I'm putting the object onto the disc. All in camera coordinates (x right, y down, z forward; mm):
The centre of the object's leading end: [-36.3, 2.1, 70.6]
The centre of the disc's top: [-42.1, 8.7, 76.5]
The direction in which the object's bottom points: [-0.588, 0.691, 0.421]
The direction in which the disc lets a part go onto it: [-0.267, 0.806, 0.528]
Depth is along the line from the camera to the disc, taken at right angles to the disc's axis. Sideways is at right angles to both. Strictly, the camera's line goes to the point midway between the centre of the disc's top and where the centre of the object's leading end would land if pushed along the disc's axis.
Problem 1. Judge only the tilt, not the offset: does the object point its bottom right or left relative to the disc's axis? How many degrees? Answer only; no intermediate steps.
Left, 19 deg
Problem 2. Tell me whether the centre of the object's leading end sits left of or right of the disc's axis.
Right
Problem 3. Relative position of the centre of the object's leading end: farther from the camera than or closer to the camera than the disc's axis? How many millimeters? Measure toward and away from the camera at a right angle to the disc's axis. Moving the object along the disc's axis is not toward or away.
Closer, 2.5 mm
